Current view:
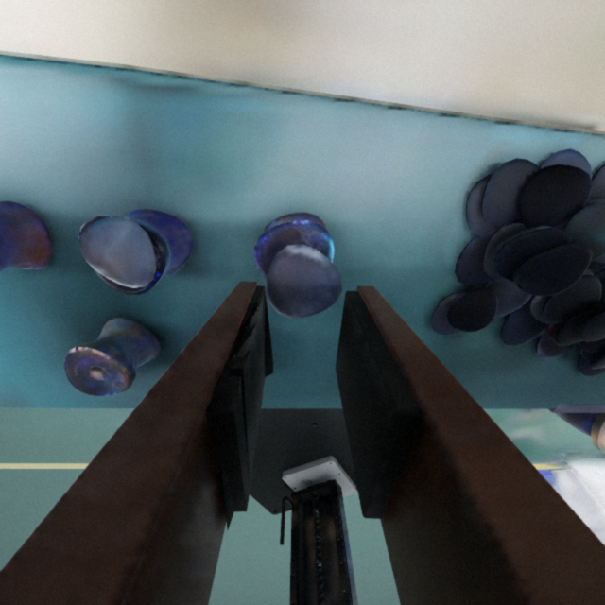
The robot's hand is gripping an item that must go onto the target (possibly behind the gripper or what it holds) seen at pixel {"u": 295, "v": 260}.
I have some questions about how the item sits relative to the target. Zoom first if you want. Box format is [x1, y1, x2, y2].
[230, 190, 410, 370]
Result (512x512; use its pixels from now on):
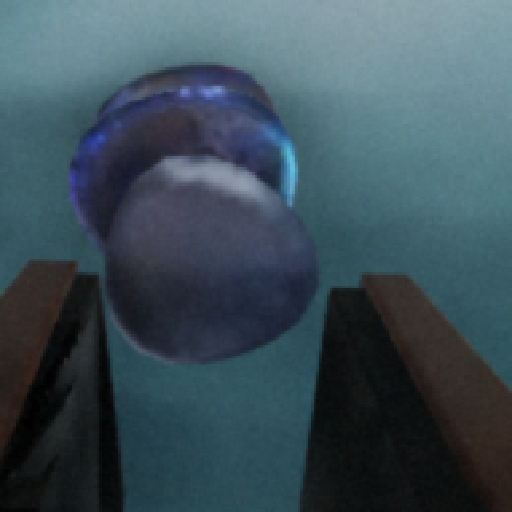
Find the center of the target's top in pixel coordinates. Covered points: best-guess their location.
(186, 201)
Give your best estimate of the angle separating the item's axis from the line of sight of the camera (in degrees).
17°
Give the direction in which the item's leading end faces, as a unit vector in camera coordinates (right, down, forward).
[-0.02, -0.37, 0.93]
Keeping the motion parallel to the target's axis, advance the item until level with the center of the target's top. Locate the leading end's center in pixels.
(205, 236)
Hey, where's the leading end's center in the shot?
(206, 265)
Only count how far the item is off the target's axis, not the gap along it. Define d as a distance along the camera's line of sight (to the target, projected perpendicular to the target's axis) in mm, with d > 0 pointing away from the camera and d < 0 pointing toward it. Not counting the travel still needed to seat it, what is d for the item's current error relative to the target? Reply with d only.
3.7
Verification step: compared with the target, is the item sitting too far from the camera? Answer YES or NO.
YES
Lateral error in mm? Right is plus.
2.0 mm
